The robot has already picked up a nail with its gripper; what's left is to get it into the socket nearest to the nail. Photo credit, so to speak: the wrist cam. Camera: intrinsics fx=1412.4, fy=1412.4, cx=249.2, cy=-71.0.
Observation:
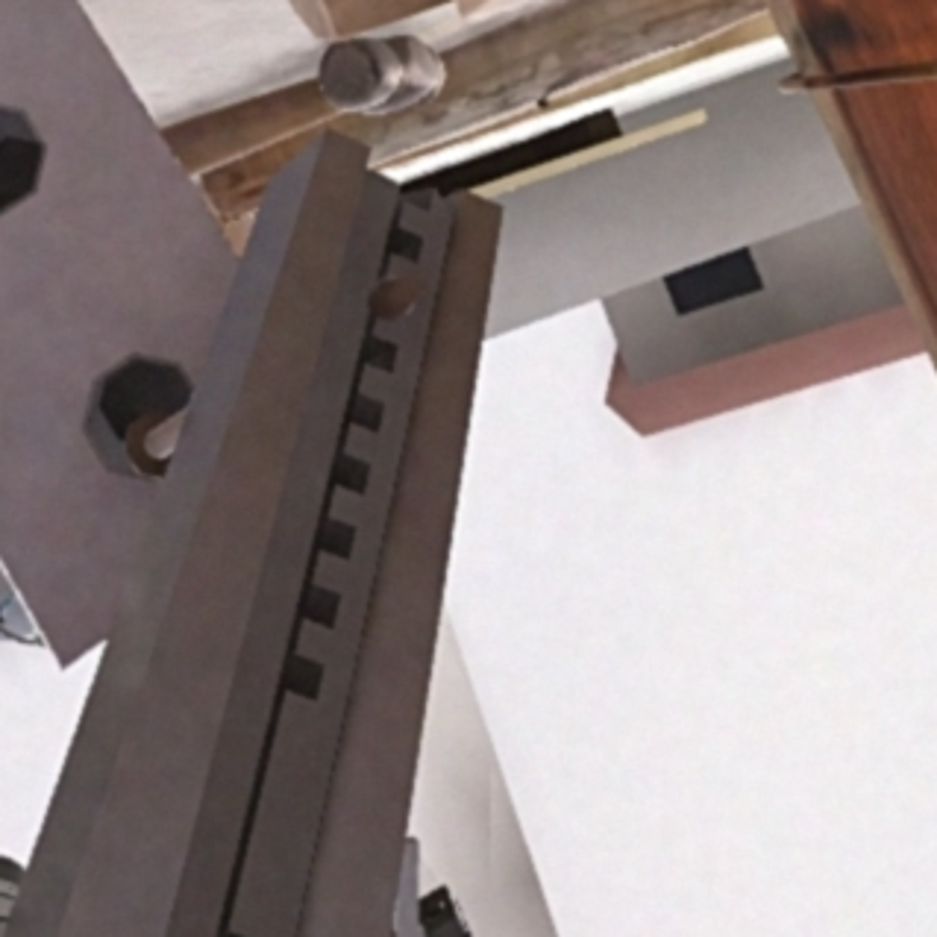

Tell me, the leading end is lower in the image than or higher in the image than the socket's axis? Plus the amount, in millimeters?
2.5 mm lower

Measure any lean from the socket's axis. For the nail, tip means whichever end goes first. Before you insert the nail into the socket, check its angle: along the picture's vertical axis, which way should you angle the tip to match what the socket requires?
Up

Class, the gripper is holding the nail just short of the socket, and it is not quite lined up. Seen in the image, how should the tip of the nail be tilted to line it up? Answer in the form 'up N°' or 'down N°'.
up 14°
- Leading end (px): [154, 445]
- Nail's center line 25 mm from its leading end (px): [235, 395]
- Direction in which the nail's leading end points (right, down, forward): [-0.33, 0.47, 0.82]

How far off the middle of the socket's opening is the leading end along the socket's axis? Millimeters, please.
Hard to tell from nearly end-on: about 0 to 9 mm. A look from the side would help.
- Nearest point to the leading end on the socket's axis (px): [143, 419]
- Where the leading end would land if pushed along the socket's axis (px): [154, 442]
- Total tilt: 22 degrees
